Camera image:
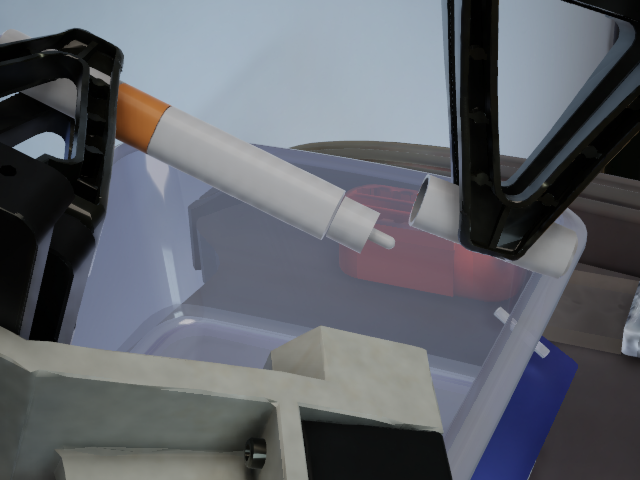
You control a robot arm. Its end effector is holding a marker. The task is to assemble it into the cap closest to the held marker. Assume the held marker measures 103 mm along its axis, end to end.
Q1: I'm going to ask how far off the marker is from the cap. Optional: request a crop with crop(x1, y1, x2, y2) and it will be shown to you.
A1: crop(170, 130, 440, 400)
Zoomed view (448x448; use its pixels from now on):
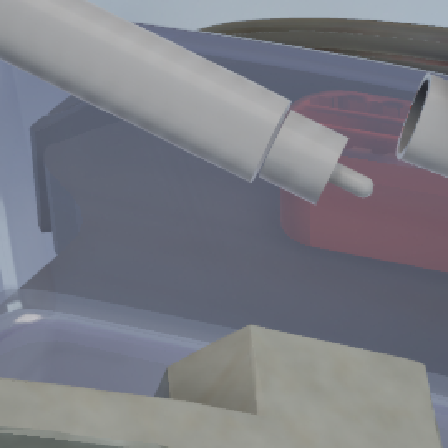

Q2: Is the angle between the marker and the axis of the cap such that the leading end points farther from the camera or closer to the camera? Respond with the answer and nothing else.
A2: Closer

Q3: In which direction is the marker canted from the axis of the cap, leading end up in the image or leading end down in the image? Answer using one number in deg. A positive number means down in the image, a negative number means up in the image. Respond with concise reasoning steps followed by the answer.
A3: Leading end at (372, 191)
50 mm back along its center line: (50, 33)
If it were straight, that would be at (31, 64)
The difference has a component of 35.4 px up in the image
At about 7.25 px/mm, that's 35.4 / 7.25 = 4.9 mm
Its tail end leans asin(4.9 / 50) = 6° that way, so its leading end points down in the image
=> 6

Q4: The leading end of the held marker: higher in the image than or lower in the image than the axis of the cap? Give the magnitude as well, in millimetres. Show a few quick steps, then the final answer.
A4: Leading end at (372, 191), cap at (413, 116)
Gap along the axis ≈ 1.8 mm
Pushed straight in, it lands at (385, 196)
Its miss has a component of 84.8 px down in the image
Scale that way ≈ 7.22 px/mm
Offset = 84.8 / 7.22 = 11.7 mm
=> 11.7 mm lower

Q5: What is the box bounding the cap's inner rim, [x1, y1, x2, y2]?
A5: [398, 78, 428, 153]

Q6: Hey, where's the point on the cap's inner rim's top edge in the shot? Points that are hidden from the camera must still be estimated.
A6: (427, 78)

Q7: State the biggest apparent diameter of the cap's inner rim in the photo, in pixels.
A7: 80

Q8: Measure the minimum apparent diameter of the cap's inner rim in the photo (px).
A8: 11

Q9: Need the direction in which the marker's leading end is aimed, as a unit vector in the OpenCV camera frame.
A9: [0.90, 0.44, -0.04]

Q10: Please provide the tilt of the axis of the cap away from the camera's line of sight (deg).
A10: 82

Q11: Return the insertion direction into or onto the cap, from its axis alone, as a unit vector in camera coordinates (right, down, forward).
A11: [0.94, 0.35, 0.08]

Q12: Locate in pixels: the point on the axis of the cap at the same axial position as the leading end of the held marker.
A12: (401, 111)
